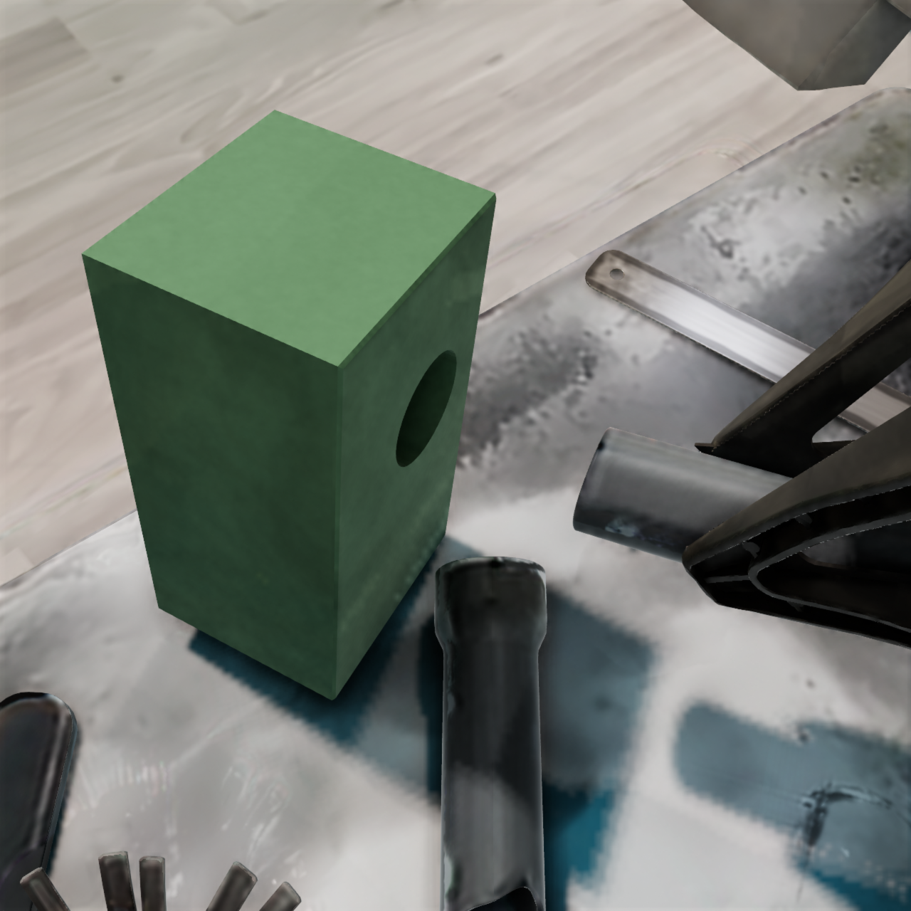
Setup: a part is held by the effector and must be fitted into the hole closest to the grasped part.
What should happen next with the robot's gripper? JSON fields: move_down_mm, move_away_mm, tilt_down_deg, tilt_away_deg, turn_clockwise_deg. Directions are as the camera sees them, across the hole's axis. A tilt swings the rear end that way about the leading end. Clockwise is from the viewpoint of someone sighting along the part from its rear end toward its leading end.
{"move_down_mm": 0.6, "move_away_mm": -3.1, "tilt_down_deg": 7, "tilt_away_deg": 2, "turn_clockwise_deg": 0}
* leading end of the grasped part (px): [589, 477]
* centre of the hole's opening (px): [427, 409]
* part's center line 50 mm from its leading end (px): [844, 553]
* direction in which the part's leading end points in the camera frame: [-0.92, -0.28, 0.27]
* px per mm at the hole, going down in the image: 4.8
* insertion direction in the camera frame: [-0.89, -0.40, 0.24]
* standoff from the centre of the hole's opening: 36.1 mm
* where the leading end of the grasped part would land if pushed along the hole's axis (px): [432, 408]
